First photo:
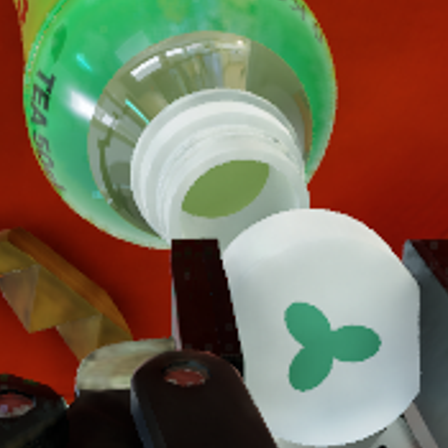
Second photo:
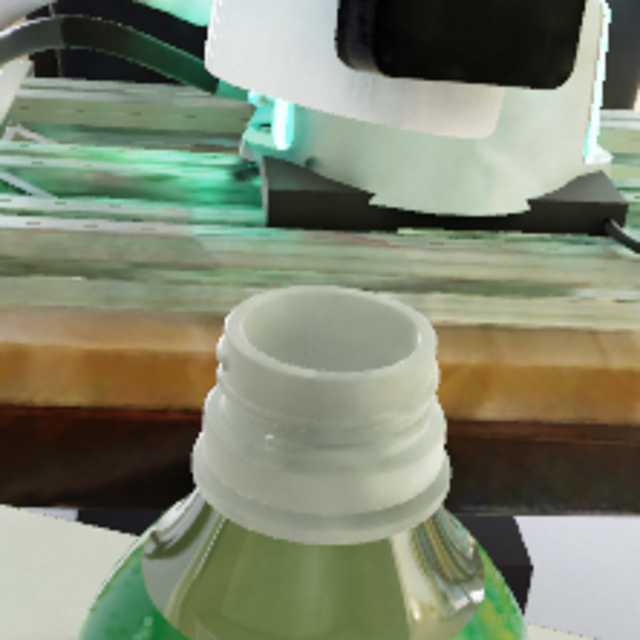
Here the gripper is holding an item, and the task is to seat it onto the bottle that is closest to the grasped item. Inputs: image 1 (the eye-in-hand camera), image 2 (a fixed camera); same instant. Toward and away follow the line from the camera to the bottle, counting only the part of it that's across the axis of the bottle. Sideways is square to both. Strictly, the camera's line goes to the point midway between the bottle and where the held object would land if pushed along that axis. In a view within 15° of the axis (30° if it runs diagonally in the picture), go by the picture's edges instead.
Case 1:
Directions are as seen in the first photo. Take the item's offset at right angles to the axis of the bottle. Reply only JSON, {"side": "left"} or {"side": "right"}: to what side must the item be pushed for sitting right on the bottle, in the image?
{"side": "left"}
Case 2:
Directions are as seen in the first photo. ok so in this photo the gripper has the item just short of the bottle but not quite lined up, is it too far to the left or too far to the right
too far to the right
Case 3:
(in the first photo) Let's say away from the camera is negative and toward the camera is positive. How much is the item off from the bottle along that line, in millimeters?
-3.0 mm
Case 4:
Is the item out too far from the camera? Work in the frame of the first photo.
Yes
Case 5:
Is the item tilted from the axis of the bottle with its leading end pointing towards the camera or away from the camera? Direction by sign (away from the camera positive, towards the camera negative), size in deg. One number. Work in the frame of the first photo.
13
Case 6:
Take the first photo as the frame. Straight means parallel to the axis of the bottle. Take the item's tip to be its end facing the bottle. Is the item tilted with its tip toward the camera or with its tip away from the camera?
It's tilted 13° with its tip away from the camera.
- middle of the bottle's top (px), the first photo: (239, 216)
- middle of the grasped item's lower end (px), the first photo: (305, 305)
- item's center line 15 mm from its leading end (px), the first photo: (324, 341)
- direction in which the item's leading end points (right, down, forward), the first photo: [-0.02, -0.11, 0.99]
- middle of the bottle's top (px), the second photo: (331, 329)
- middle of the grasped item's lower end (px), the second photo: (349, 103)
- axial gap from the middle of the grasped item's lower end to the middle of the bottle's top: 27.8 mm
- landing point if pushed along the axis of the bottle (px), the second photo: (333, 345)
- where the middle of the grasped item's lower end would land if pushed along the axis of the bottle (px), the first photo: (261, 222)
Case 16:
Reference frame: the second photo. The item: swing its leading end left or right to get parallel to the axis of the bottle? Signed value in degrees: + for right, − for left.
8
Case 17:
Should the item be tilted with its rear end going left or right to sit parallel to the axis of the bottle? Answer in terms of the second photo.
left
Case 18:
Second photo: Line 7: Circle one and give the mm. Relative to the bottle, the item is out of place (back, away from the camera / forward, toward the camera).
Forward, toward the camera, 4.2 mm
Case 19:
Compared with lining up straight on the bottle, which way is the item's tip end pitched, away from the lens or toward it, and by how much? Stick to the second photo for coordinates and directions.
Toward the lens, 11°
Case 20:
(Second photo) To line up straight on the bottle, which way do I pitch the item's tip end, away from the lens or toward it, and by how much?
Away from the lens, 11°
